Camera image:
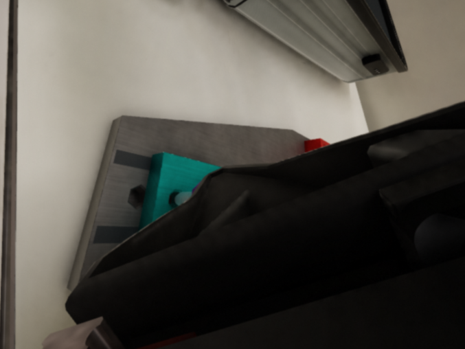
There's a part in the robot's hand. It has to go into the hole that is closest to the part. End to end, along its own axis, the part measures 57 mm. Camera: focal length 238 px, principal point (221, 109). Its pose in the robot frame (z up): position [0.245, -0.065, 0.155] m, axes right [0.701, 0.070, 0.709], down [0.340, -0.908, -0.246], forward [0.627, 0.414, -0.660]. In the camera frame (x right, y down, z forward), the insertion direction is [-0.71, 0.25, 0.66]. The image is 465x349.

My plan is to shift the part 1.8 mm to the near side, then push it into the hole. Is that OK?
No. That move goes the wrong way. Move the part 1.8 mm to the far side. Then guide it straight in.
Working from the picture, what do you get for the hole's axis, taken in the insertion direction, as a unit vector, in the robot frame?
[0.00, 0.00, -1.00]
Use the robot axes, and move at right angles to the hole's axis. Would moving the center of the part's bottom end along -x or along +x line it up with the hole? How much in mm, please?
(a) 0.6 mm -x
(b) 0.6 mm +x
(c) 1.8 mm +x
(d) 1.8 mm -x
c
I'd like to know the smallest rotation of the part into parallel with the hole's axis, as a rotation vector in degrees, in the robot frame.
[0, 0, 0]
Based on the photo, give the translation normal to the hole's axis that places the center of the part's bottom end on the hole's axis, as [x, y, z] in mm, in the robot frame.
[1.8, 0.0, 0.0]
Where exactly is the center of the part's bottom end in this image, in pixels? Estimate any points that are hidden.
(178, 199)
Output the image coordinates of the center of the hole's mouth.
(176, 199)
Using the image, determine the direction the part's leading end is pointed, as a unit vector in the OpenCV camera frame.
[-0.70, 0.24, 0.67]
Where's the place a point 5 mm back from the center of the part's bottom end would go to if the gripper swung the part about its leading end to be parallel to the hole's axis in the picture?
(183, 199)
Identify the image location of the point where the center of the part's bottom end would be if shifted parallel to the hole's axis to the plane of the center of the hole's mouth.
(174, 199)
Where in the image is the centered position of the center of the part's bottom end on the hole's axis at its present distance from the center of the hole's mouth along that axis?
(180, 199)
